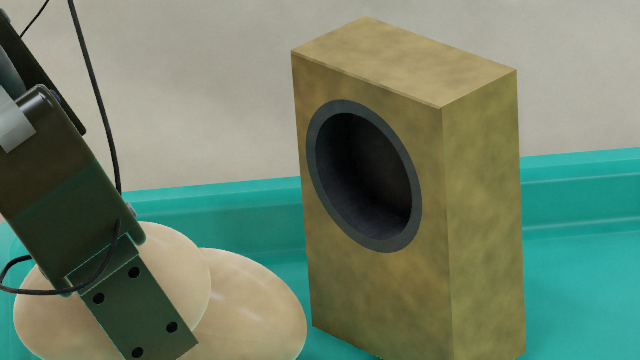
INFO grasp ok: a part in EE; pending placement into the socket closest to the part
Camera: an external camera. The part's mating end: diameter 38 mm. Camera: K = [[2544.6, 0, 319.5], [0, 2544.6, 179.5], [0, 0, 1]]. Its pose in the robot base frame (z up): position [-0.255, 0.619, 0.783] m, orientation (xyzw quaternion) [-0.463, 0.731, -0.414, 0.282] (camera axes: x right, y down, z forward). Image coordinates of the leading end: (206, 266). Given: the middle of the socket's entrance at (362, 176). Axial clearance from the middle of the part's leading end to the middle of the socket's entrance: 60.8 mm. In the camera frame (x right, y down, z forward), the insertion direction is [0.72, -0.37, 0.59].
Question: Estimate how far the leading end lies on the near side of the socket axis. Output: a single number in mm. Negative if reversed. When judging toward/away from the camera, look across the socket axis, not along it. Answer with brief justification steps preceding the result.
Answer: Leading end at (206, 266), socket at (362, 176)
Gap along the axis ≈ 60.8 mm
Pushed straight in, it lands at (351, 191)
Its miss has a component of 16.8 px to the far side
Scale that way ≈ 1.95 px/mm
Offset = 16.8 / 1.95 = 8.6 mm
=> -8.6
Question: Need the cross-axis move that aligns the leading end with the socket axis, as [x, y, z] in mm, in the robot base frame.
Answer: [-4.8, -1.7, 7.4]
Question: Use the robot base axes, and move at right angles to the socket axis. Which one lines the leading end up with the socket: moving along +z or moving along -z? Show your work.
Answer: Move toward the bottom of the picture ≈ -2.6 mm, along [-0.59, -0.21, -0.78]
Move to the far side ≈ -8.6 mm, along [0.73, 0.26, -0.63]
z: -2.6 × -0.78 + -8.6 × -0.63 = 7.4 mm
=> +z
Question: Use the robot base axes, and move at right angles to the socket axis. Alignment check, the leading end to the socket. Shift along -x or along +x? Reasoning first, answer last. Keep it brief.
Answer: Move toward the bottom of the picture ≈ -2.6 mm, along [-0.59, -0.21, -0.78]
Move to the far side ≈ -8.6 mm, along [0.73, 0.26, -0.63]
x: -2.6 × -0.59 + -8.6 × 0.73 = -4.7 mm
=> -x
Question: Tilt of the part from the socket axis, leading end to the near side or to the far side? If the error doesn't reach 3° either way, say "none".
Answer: Near side
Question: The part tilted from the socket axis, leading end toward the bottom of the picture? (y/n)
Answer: Yes
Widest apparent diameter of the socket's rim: 136 px
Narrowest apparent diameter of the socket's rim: 82 px
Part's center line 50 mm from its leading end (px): (48, 318)
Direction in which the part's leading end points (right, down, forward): [0.91, -0.29, 0.30]
